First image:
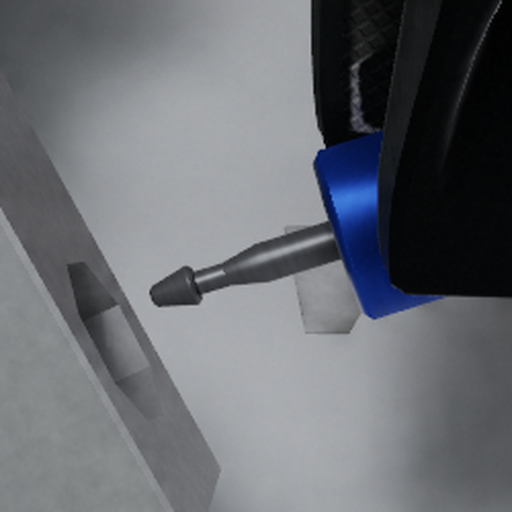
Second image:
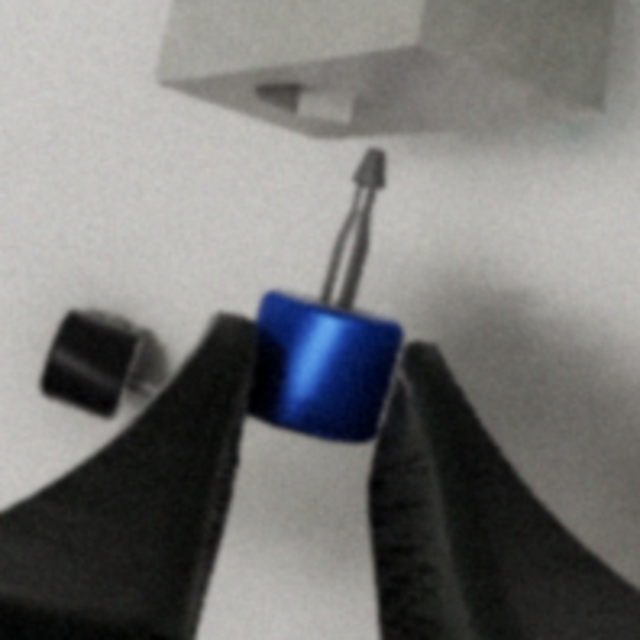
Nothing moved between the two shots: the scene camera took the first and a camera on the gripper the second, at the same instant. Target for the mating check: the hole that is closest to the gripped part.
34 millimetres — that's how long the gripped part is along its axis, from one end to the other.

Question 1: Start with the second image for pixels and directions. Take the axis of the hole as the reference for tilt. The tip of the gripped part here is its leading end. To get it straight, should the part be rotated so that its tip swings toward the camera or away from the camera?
Away from the camera
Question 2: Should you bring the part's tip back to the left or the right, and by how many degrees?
The left, 4°
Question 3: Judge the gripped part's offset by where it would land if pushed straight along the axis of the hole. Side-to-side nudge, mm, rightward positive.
-7 mm
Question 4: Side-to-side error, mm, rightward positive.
7 mm
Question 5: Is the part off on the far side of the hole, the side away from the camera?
Yes
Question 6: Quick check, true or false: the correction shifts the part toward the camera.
True
